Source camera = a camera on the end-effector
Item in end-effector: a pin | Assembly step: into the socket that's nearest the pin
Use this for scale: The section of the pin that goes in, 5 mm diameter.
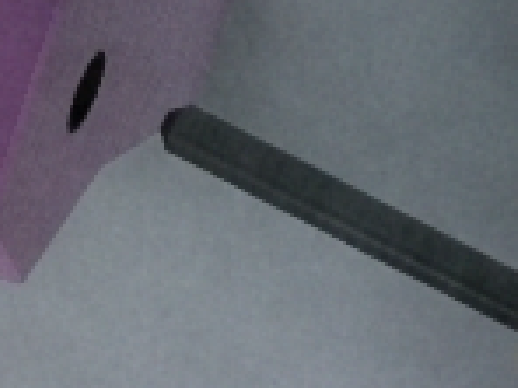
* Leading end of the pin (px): [166, 120]
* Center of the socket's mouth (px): [86, 92]
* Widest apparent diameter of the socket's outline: 75 px
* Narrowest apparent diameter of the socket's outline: 18 px
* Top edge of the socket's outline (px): [100, 57]
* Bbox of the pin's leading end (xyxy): [151, 96, 179, 144]
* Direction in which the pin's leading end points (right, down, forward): [-0.89, -0.45, 0.06]
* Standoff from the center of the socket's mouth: 8.3 mm
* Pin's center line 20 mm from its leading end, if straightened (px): [368, 194]
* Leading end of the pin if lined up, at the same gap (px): [169, 122]
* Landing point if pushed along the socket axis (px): [82, 90]
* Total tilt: 7°
